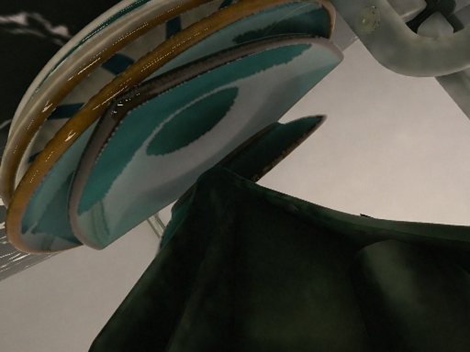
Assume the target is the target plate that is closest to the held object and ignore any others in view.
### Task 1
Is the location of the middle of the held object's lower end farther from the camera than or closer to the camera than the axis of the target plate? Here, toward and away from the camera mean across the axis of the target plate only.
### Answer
farther
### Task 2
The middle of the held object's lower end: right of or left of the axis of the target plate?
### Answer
left
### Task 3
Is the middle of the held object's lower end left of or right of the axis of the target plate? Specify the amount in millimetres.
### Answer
left, 8.6 mm
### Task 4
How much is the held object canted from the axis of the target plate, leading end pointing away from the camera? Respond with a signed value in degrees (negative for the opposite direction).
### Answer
-1
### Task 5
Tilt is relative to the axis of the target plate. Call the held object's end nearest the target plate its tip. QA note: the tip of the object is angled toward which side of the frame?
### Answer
Left
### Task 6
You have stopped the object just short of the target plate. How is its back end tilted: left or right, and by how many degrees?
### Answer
Right, 5°
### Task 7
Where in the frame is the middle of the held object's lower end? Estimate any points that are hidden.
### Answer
(225, 167)
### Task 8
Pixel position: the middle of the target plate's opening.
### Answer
(221, 143)
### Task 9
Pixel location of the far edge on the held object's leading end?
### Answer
(229, 171)
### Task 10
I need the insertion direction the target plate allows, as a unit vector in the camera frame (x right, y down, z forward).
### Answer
[-0.58, -0.82, 0.06]
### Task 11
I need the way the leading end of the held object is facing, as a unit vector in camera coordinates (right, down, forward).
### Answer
[-0.64, -0.77, 0.04]
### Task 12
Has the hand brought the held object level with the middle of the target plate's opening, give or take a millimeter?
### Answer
no
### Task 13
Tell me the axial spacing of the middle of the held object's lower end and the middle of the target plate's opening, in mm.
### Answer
14.9 mm
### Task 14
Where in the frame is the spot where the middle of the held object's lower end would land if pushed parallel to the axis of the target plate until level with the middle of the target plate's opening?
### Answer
(215, 152)
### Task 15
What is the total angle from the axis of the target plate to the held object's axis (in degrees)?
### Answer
5 deg
